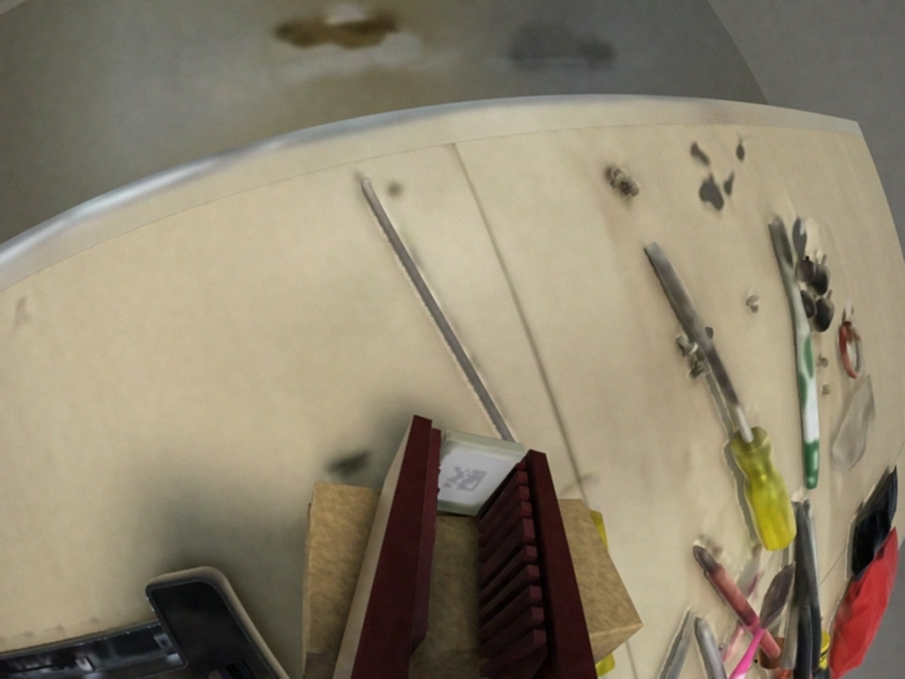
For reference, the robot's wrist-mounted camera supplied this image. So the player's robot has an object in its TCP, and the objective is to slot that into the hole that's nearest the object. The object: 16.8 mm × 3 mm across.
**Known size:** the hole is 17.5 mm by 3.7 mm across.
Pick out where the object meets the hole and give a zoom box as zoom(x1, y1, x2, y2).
zoom(320, 370, 520, 570)
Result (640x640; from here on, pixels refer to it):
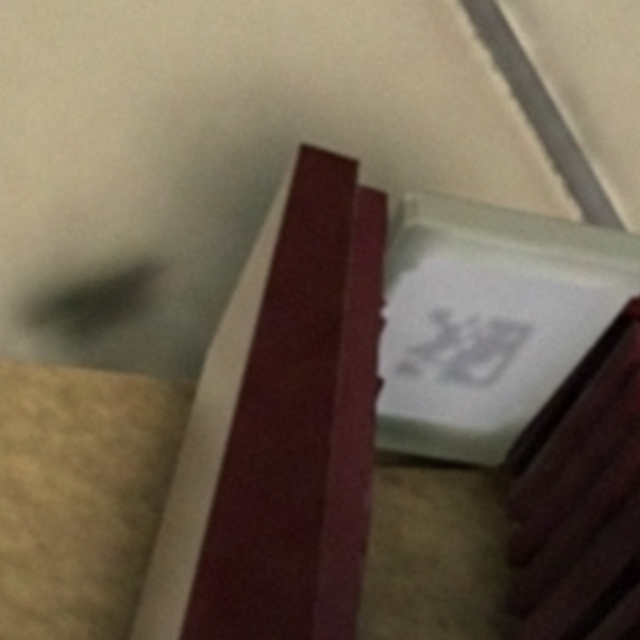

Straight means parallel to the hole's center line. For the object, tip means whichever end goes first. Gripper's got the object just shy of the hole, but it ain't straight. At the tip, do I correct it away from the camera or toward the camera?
Toward

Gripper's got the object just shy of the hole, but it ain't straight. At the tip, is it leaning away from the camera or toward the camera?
Away

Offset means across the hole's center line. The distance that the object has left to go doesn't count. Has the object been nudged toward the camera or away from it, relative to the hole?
Toward it

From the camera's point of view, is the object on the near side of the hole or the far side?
The near side.

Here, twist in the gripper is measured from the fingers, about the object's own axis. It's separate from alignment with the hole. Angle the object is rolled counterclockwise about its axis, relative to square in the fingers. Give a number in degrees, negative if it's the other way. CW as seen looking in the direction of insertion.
6.5

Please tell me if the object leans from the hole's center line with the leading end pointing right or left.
Left

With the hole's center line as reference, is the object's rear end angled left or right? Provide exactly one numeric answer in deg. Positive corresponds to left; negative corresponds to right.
-7.4

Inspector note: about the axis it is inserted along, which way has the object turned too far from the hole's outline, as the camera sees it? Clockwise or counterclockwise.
clockwise

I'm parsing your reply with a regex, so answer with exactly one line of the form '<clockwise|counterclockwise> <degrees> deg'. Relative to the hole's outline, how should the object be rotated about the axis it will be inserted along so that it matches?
counterclockwise 4.4 deg

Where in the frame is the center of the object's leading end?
(392, 436)

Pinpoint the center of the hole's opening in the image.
(386, 448)

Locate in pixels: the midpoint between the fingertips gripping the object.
(457, 327)

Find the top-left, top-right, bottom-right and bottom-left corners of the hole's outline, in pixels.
(269, 421), (491, 435), (501, 472), (273, 460)

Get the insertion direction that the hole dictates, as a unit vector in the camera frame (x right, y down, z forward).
[-0.28, 0.86, 0.43]

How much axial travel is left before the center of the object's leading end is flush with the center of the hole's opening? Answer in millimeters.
2 mm

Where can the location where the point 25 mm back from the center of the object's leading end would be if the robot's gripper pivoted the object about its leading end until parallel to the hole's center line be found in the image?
(499, 181)

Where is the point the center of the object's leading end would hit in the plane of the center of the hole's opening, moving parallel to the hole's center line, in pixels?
(385, 454)
